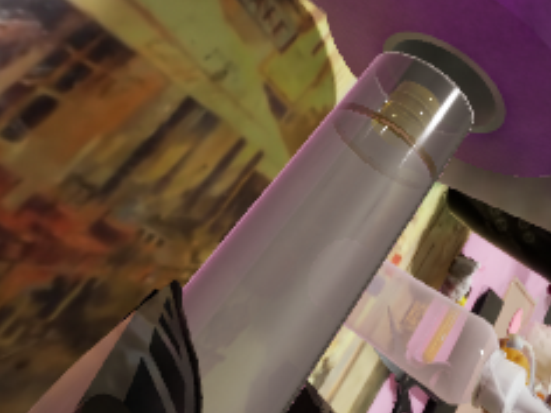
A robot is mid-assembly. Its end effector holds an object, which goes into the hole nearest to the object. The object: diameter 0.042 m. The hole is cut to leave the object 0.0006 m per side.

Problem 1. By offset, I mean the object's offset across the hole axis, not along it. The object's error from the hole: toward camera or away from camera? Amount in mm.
Away from camera, 5.0 mm.
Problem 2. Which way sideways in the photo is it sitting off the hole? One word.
left
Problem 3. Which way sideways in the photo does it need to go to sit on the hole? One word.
right
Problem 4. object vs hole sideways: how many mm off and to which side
3.5 mm, left
